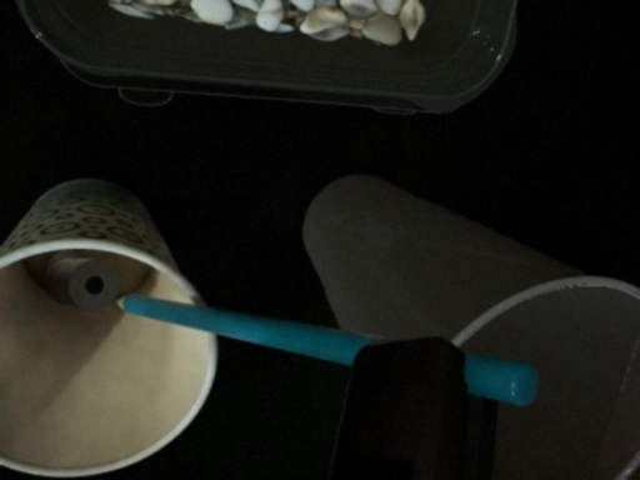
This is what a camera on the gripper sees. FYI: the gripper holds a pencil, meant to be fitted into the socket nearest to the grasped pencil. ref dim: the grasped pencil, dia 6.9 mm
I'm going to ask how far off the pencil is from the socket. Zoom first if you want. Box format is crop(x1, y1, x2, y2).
crop(40, 250, 170, 380)
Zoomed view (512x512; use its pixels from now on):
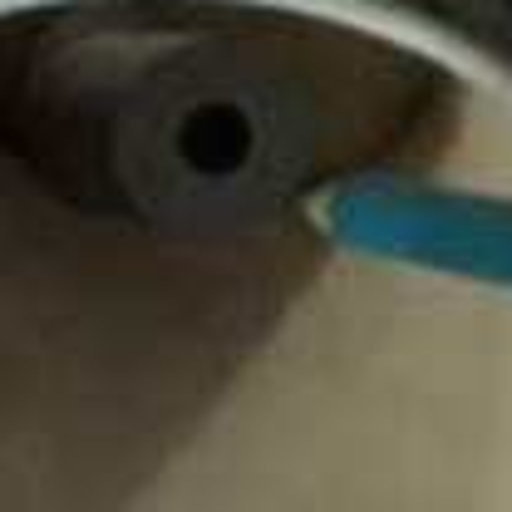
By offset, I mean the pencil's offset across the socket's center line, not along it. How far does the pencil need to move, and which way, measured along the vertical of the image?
4.8 mm toward the top
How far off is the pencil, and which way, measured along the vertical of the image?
4.8 mm toward the bottom
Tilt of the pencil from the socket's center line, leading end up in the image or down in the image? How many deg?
1° up
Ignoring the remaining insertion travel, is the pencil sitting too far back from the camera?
No.
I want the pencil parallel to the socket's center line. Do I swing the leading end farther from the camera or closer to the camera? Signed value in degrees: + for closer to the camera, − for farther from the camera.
1
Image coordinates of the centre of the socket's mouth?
(215, 139)
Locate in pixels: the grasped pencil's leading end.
(304, 200)
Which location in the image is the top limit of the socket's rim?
(222, 103)
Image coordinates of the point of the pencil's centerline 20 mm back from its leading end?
(388, 217)
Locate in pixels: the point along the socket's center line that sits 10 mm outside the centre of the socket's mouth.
(250, 143)
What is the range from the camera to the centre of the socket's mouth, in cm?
28.2 cm
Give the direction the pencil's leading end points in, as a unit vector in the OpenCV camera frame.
[-0.62, 0.00, 0.79]
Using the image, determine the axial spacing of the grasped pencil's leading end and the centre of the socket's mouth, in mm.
32.8
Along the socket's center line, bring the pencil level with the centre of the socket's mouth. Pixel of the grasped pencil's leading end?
(183, 180)
